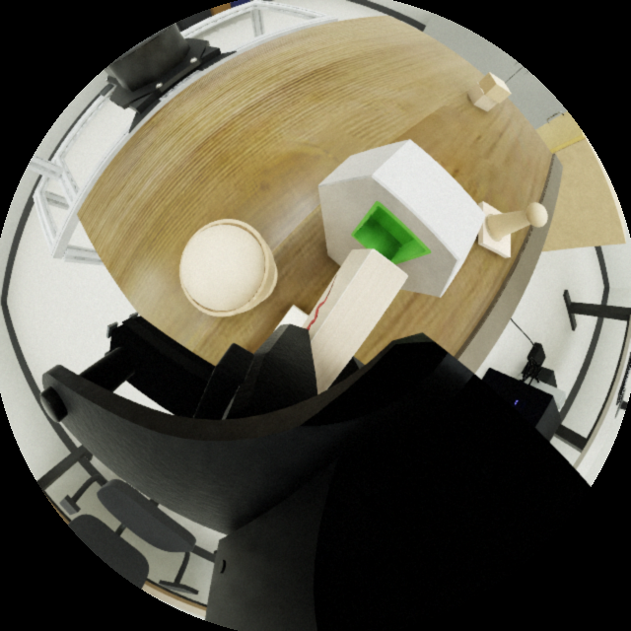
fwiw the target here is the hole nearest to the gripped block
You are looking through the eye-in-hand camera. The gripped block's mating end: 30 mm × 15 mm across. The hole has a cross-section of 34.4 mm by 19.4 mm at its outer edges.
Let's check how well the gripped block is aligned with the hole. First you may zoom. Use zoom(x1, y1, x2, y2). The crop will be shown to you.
zoom(290, 150, 500, 360)
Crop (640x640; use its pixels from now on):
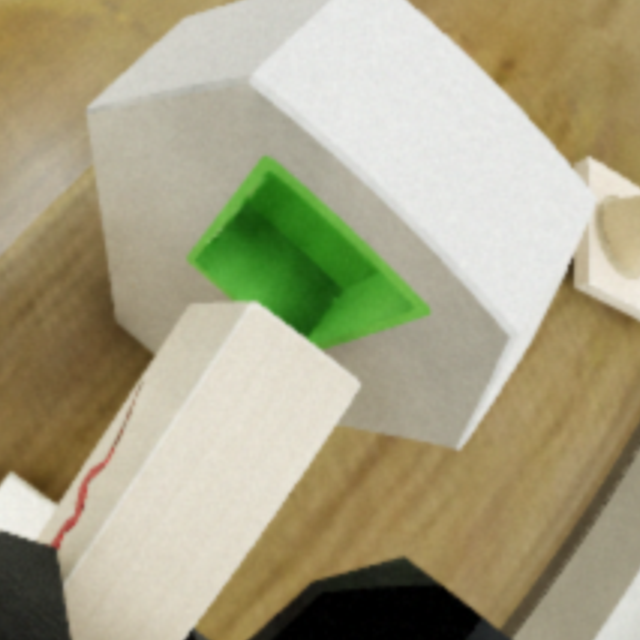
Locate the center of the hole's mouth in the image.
[286, 278]
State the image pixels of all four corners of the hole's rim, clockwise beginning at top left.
[268, 168], [416, 308], [295, 351], [193, 260]
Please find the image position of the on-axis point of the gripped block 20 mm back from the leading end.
[175, 470]
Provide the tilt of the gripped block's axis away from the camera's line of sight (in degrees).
82
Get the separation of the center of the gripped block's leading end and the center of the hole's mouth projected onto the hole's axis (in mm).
5.7
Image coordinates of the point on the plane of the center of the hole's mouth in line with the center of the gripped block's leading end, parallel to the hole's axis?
[292, 302]
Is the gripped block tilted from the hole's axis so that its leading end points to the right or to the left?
left
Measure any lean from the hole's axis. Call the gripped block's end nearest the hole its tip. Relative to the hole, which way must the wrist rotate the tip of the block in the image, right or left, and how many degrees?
Right, 6 degrees
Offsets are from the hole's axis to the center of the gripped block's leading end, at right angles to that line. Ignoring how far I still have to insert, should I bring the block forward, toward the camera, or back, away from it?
I should bring it forward.
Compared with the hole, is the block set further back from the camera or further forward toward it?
Further back
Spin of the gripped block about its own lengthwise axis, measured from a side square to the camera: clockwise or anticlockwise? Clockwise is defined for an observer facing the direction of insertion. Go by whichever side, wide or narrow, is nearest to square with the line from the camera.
clockwise
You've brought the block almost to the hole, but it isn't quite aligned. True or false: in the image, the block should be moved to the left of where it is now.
True
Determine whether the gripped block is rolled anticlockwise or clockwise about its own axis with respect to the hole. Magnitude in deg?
7° clockwise
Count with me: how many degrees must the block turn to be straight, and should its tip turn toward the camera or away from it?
10 degrees, away from the camera.
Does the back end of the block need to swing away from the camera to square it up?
No
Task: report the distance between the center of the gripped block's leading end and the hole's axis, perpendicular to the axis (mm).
5.2
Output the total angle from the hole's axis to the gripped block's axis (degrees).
12
